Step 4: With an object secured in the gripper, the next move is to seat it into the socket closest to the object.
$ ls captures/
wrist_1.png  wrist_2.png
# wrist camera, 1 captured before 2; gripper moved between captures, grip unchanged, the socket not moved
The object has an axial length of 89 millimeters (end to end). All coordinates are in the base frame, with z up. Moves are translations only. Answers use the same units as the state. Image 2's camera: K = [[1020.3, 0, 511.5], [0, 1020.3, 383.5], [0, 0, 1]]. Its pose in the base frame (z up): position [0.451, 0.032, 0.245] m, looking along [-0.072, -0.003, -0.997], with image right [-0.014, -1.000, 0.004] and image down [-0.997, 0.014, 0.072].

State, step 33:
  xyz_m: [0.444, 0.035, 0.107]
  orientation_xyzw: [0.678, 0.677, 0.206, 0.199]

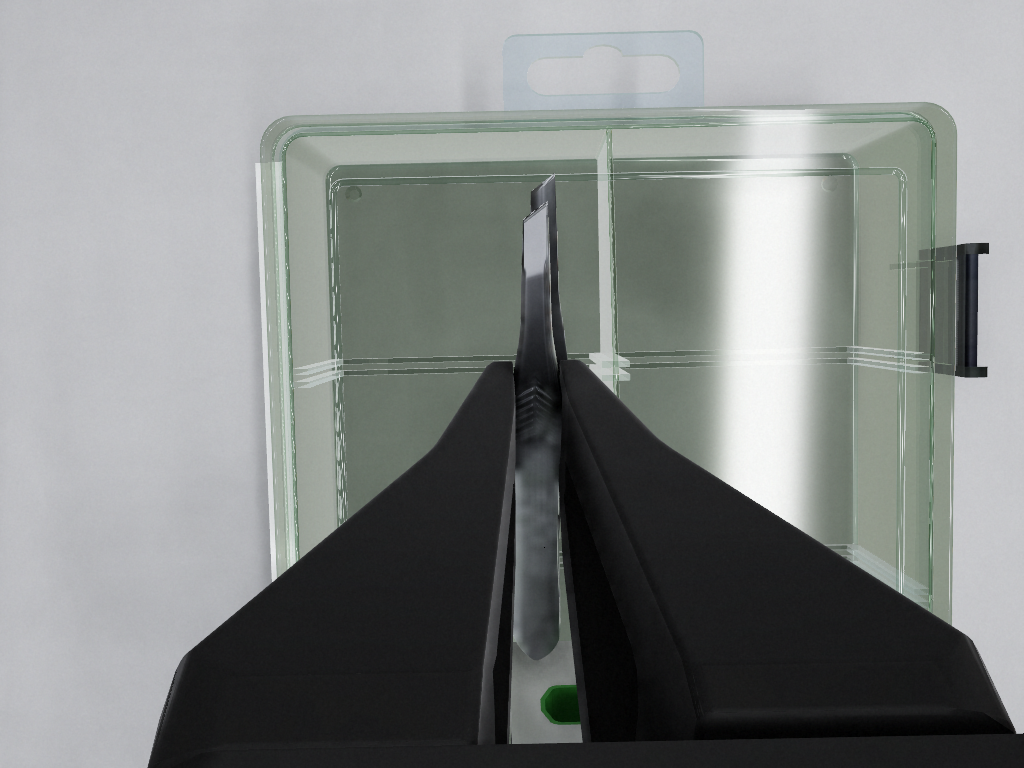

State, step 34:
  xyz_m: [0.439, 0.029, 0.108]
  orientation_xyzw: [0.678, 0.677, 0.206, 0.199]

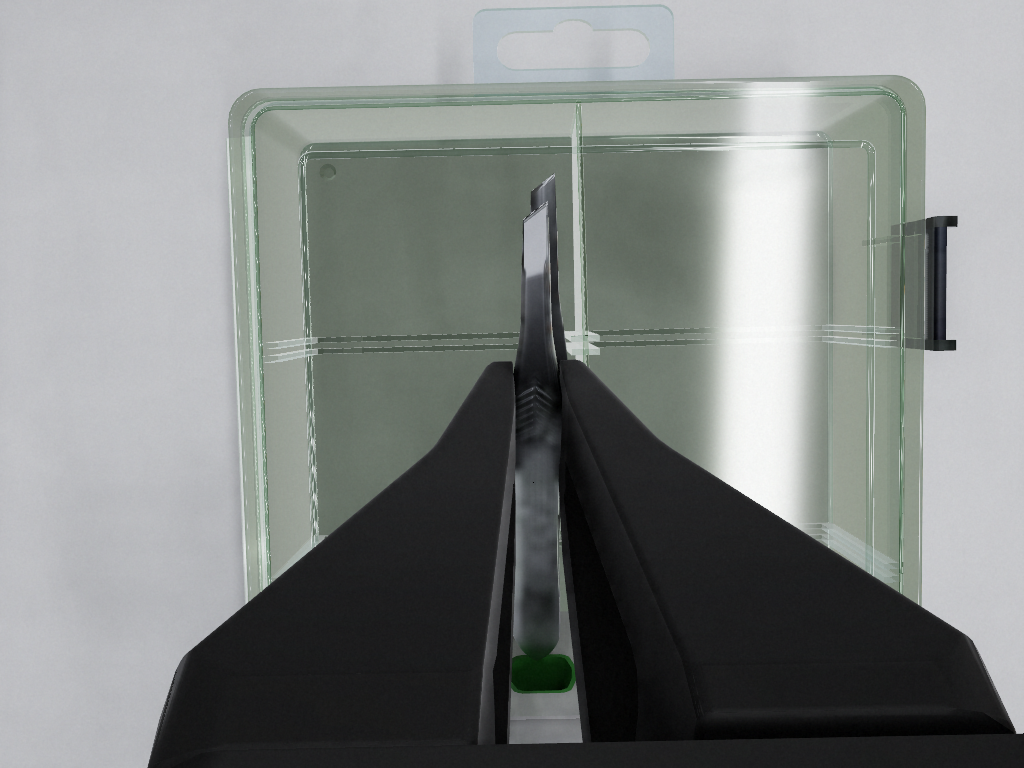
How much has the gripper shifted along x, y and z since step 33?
[-0.005, -0.006, 0.001]
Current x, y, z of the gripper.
[0.439, 0.029, 0.108]
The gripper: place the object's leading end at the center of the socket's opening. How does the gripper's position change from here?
[-0.002, -0.001, 0.001]
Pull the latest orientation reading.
[0.678, 0.677, 0.206, 0.199]
